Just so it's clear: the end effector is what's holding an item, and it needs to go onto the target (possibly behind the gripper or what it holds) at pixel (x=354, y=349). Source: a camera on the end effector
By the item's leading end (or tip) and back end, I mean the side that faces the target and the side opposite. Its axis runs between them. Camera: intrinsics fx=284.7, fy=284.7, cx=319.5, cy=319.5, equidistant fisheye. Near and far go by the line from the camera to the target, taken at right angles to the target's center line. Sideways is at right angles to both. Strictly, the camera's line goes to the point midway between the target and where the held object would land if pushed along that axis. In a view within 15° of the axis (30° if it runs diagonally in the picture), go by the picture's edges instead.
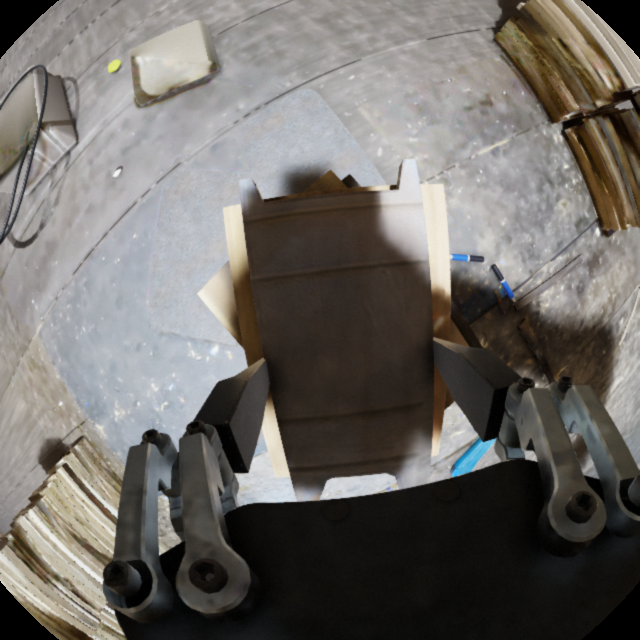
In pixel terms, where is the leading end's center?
(353, 348)
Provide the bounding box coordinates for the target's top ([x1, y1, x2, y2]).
[221, 182, 449, 478]
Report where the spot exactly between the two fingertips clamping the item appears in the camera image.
(349, 350)
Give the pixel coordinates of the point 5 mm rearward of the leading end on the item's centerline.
(354, 349)
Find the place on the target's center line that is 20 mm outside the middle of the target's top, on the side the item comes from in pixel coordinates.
(359, 361)
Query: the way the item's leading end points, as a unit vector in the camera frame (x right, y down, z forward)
[0.03, -0.07, 1.00]
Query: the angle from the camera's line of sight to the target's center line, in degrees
18 deg
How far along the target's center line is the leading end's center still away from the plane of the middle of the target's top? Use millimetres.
21 mm
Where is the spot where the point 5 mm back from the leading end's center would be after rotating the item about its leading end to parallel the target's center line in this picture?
(354, 351)
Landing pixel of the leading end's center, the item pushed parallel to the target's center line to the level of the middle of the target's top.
(349, 336)
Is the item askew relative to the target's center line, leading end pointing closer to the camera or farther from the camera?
Farther
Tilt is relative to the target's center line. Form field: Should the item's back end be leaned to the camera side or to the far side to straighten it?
The back end should be leaned 7° to the far side.
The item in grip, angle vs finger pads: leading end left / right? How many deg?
0 deg
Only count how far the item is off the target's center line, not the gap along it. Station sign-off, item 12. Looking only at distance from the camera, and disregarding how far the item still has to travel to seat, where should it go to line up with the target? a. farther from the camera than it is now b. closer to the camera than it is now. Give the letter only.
a
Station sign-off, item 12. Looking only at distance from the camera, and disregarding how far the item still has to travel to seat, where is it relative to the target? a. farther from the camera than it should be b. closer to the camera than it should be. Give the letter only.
b
